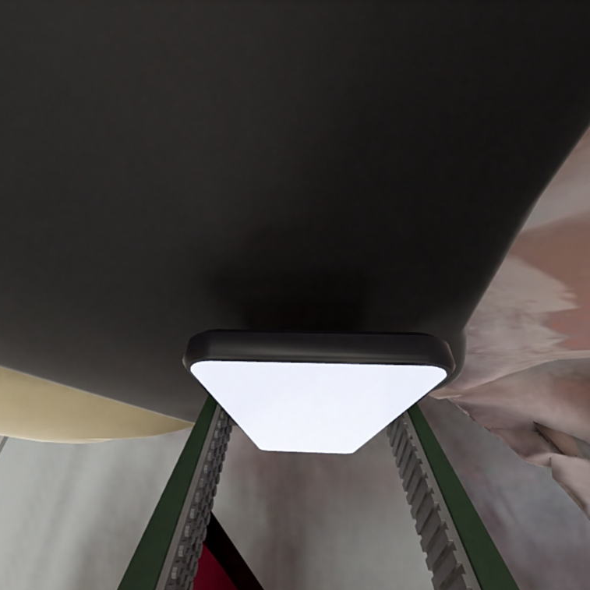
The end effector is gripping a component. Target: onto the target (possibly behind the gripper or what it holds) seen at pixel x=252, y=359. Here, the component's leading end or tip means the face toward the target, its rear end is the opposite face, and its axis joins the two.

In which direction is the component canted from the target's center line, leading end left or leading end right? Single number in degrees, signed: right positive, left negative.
3
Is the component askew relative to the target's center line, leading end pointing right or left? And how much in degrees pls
Right, 3°
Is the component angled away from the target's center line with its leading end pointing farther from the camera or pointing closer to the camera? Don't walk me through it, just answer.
Closer
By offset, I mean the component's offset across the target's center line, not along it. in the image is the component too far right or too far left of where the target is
too far right
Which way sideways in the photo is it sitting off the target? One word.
right
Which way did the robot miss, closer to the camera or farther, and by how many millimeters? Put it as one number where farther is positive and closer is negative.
-19 mm
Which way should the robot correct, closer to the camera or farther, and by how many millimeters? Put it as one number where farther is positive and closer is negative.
+19 mm
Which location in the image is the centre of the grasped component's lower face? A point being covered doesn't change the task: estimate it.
(308, 410)
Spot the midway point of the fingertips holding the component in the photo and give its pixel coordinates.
(309, 402)
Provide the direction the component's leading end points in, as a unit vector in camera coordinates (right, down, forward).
[0.04, -0.80, 0.60]
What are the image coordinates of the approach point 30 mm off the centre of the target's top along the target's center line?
(249, 409)
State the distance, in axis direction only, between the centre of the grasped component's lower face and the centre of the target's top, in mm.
36 mm
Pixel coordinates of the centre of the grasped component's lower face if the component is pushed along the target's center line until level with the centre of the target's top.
(304, 345)
